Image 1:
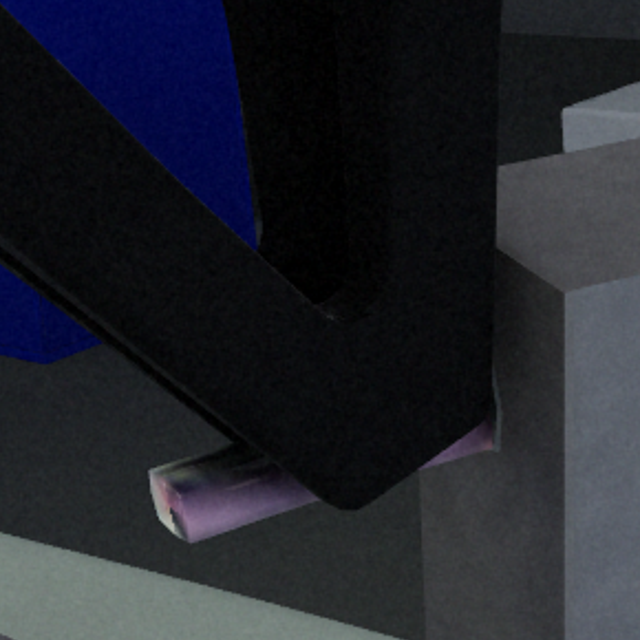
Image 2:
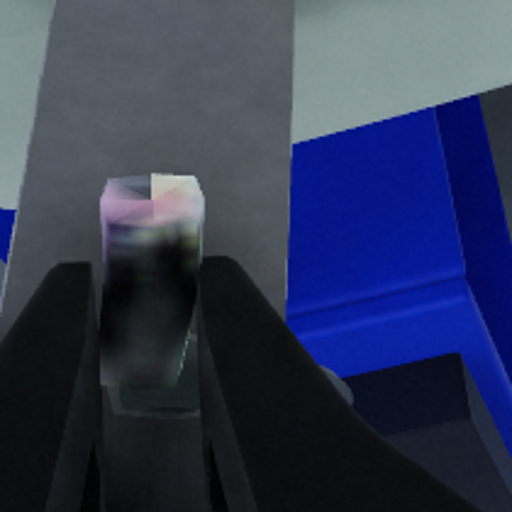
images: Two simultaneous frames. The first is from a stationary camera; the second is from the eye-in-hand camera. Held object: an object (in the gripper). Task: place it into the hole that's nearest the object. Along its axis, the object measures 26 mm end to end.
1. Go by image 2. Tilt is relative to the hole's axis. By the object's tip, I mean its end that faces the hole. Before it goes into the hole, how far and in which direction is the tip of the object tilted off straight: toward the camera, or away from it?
3° toward the camera
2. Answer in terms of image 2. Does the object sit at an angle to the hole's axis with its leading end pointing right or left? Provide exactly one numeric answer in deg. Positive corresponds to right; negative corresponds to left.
1
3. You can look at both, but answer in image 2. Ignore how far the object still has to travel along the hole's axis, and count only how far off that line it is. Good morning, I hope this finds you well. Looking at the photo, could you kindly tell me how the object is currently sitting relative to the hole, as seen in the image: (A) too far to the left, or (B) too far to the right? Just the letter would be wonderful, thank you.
A
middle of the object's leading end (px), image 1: (474, 411)
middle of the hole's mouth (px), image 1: (465, 393)
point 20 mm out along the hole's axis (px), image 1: (234, 449)
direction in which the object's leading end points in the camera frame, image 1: [0.90, -0.30, 0.33]
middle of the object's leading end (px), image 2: (138, 367)
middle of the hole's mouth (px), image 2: (175, 375)
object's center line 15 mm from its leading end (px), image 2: (145, 278)
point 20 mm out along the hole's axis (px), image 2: (191, 267)
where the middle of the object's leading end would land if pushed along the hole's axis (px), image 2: (138, 371)
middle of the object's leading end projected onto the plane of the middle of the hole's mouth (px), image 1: (484, 409)
